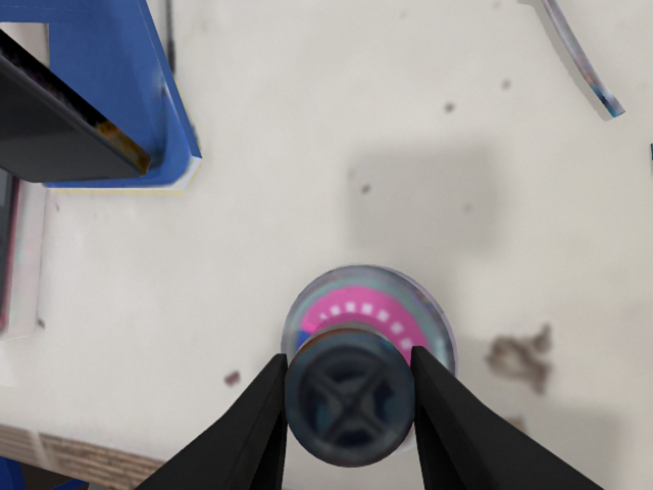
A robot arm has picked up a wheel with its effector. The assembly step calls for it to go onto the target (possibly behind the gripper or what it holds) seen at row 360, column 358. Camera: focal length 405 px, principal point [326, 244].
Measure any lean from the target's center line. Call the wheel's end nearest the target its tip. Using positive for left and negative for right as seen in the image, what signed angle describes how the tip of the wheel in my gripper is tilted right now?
24°
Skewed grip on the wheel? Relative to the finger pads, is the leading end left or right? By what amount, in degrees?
0 degrees
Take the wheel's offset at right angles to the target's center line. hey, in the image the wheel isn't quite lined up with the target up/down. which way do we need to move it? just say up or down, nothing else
up
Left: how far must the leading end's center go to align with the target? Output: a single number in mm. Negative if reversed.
0.3
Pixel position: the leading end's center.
[348, 386]
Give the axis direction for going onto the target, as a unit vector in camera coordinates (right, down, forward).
[0.44, 0.01, 0.90]
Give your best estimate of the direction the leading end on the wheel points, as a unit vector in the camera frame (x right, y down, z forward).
[0.04, 0.04, 1.00]
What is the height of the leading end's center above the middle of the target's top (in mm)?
8.1 mm
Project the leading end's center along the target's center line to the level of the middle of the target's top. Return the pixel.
[358, 378]
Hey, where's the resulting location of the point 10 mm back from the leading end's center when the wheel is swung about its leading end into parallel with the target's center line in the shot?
[334, 398]
